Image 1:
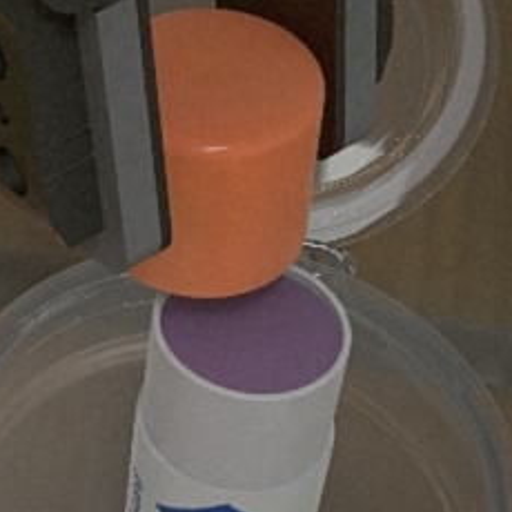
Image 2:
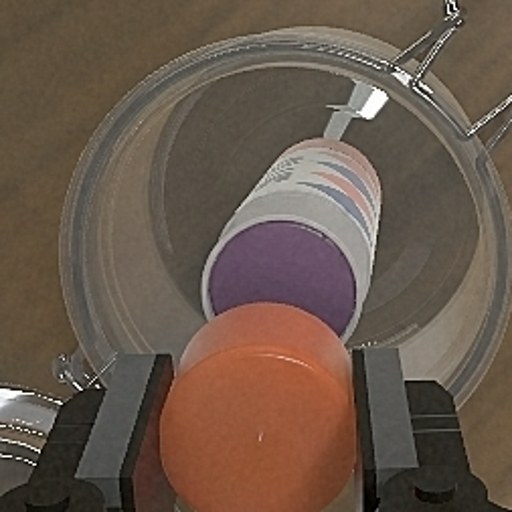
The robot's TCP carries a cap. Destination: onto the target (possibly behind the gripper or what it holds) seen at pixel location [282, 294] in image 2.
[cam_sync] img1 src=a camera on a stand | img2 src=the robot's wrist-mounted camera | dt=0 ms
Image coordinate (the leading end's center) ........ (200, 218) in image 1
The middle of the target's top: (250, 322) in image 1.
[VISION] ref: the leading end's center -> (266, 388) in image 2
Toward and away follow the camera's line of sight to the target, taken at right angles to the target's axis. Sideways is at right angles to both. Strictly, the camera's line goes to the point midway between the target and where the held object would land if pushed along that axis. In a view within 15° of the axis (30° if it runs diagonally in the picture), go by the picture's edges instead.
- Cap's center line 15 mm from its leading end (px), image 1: (206, 134)
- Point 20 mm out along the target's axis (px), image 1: (270, 206)
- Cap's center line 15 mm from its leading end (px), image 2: (262, 419)
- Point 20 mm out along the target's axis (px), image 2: (268, 327)
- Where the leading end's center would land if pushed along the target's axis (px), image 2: (271, 376)
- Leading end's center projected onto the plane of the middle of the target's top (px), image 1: (195, 253)
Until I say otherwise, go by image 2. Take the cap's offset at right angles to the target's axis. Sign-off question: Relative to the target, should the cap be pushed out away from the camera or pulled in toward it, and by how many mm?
In toward the camera, 13.2 mm
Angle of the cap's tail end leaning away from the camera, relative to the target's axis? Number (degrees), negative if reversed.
-2
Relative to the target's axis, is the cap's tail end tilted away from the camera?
No
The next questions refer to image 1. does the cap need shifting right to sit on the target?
yes
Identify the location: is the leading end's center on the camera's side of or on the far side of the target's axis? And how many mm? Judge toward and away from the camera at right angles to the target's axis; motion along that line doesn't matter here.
10.7 mm to the far side
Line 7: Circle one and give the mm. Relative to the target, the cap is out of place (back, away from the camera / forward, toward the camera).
Back, away from the camera, 10.7 mm
